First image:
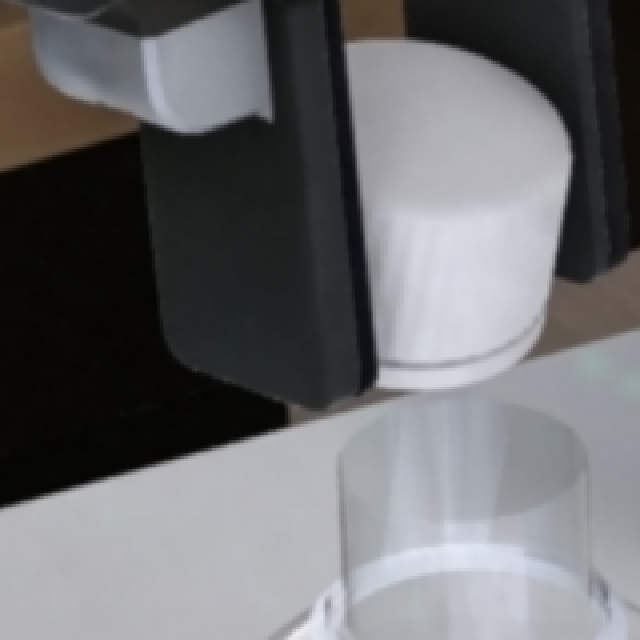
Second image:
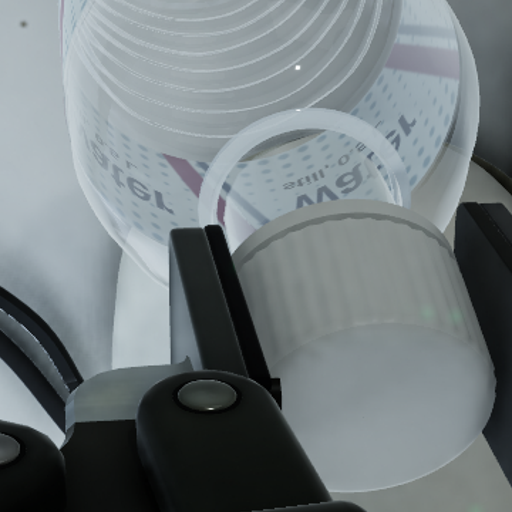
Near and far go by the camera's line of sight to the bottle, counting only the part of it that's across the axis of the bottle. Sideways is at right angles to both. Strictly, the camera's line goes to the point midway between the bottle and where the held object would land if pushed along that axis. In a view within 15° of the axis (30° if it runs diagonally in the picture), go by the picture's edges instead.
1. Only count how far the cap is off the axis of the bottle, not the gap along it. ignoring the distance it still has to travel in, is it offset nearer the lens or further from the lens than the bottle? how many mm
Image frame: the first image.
further from the lens, 3.4 mm
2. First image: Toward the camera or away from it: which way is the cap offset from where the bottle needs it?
Away
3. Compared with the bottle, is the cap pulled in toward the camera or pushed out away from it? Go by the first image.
Pushed out
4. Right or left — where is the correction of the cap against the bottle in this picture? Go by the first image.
Right
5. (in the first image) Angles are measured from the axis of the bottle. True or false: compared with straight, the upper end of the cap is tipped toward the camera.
True
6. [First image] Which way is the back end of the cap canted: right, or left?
It's canted right.
